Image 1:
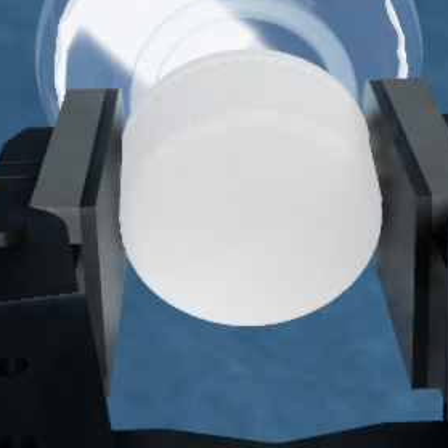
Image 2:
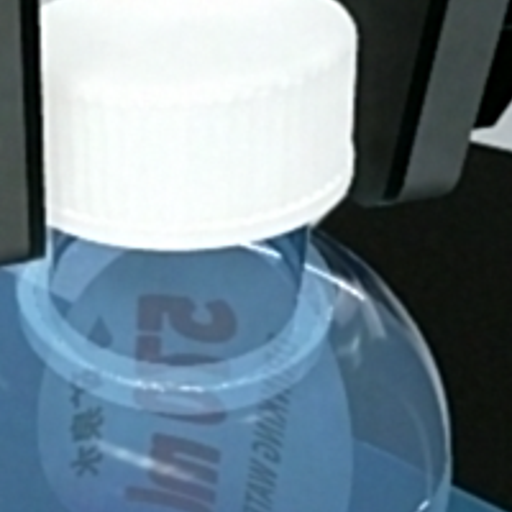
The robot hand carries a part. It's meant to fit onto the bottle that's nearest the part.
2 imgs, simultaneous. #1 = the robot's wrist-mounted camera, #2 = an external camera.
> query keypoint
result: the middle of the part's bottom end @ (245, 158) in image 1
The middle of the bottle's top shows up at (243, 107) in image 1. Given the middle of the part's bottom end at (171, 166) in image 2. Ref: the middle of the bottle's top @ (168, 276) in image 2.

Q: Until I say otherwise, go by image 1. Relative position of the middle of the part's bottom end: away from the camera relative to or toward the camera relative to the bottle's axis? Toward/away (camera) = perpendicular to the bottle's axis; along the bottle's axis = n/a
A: away
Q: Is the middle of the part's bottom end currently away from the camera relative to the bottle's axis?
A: yes
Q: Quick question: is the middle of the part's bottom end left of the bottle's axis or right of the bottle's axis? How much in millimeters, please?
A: 0.5 mm left
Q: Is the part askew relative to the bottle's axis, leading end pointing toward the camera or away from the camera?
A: toward
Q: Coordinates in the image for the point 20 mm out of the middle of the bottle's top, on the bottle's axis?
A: (249, 167)
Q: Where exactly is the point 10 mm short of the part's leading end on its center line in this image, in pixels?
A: (249, 203)
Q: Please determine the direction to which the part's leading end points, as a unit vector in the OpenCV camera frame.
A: [-0.01, -0.47, 0.88]
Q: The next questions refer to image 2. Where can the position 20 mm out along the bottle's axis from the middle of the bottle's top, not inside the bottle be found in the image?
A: (180, 116)
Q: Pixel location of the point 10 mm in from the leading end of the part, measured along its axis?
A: (170, 73)
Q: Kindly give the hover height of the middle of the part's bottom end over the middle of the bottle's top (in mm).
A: 12.8
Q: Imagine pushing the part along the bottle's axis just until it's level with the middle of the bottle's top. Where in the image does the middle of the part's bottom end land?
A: (165, 263)
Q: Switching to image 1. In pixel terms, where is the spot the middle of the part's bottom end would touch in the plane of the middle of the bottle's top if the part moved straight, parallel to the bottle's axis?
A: (241, 121)
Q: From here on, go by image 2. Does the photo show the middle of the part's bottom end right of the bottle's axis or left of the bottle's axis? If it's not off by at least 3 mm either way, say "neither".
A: neither
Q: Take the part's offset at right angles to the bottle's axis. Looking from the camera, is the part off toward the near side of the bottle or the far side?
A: Far side
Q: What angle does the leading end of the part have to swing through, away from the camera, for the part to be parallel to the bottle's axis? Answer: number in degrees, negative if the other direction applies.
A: 8
